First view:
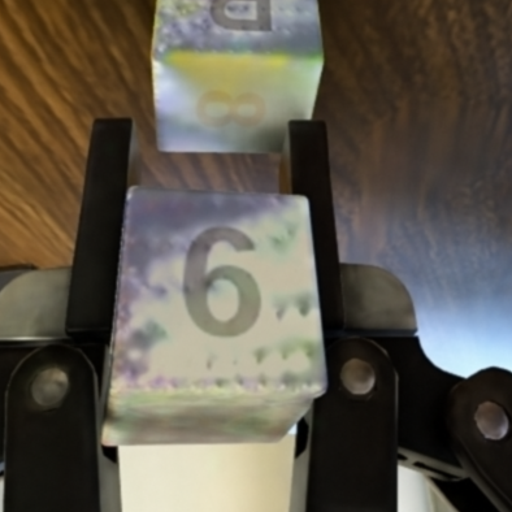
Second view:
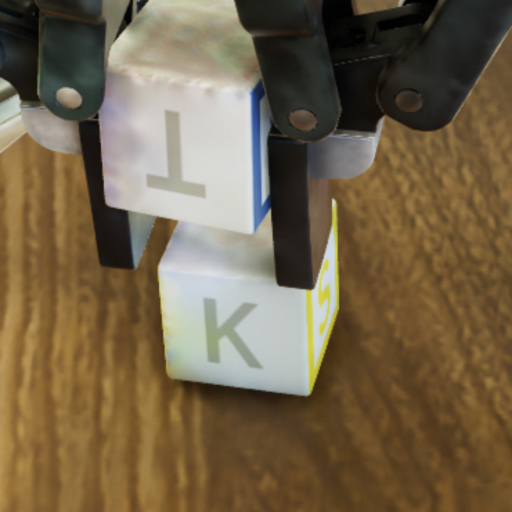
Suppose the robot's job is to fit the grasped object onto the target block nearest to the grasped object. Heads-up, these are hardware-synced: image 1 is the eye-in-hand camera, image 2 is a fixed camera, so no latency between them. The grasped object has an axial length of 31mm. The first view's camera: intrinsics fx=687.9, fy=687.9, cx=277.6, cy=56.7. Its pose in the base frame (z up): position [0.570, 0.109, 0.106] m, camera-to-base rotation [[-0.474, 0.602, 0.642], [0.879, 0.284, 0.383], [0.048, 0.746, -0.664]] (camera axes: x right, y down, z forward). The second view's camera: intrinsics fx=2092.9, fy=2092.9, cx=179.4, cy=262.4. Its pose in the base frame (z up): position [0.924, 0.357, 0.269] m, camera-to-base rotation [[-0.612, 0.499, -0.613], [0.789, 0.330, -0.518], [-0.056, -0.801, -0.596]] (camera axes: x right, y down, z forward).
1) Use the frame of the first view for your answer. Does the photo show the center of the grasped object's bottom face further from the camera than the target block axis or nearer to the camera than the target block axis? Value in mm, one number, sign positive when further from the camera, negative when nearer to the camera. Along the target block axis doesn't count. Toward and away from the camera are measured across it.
+10.4
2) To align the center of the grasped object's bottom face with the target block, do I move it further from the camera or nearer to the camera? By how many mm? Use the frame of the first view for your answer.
10.4 mm nearer
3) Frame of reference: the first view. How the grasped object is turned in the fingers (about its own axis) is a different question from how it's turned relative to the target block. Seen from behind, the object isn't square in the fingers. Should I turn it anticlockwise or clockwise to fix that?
anticlockwise
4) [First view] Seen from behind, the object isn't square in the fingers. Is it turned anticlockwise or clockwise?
clockwise
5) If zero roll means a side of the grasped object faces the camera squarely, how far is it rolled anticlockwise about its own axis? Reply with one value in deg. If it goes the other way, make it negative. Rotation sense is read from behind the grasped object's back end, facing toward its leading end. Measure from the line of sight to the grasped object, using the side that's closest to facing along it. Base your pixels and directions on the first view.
-8.5
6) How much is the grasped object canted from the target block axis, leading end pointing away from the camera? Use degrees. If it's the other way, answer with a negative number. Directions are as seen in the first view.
-0.2
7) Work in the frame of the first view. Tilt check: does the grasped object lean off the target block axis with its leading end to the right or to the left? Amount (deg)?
0.8° left
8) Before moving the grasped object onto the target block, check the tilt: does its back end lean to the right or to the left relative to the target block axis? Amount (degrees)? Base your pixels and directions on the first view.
0.8° right
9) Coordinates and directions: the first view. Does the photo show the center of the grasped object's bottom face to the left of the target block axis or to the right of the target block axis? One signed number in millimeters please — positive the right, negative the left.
-4.8
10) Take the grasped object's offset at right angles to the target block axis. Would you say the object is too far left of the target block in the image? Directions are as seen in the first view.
Yes
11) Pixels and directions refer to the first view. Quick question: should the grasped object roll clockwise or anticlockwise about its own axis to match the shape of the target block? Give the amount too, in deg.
7.7° anticlockwise
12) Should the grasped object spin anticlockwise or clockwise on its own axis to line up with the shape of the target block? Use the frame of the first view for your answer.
anticlockwise
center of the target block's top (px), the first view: (234, 110)
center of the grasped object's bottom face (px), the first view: (207, 231)
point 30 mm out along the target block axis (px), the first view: (236, 264)
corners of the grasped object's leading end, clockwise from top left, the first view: (128, 181), (309, 193), (270, 270), (117, 264)
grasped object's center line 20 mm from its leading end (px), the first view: (206, 347)
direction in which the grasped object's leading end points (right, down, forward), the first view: [-0.06, -0.75, 0.66]
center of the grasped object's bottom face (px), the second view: (208, 179)
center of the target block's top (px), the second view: (248, 230)
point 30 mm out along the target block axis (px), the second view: (242, 100)
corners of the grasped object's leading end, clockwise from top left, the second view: (166, 123), (309, 151), (253, 239), (103, 207)
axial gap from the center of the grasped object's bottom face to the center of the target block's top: 18.9 mm
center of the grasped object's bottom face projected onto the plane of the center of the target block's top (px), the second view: (212, 260)
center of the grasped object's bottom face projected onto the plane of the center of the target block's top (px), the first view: (209, 142)
